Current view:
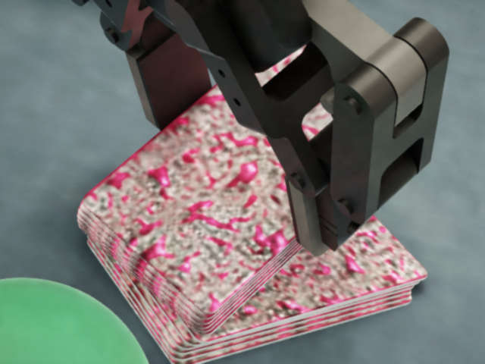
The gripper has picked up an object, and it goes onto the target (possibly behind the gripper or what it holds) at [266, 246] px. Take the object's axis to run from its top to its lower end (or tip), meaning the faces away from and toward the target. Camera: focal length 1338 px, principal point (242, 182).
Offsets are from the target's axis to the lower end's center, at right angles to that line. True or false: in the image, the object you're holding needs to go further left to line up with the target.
False
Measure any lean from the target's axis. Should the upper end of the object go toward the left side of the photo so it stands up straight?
No
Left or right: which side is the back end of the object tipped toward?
Left
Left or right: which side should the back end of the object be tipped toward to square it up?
Right
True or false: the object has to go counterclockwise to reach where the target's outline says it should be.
False.
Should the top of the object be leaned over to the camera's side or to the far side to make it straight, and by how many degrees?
To the far side, 24 degrees.
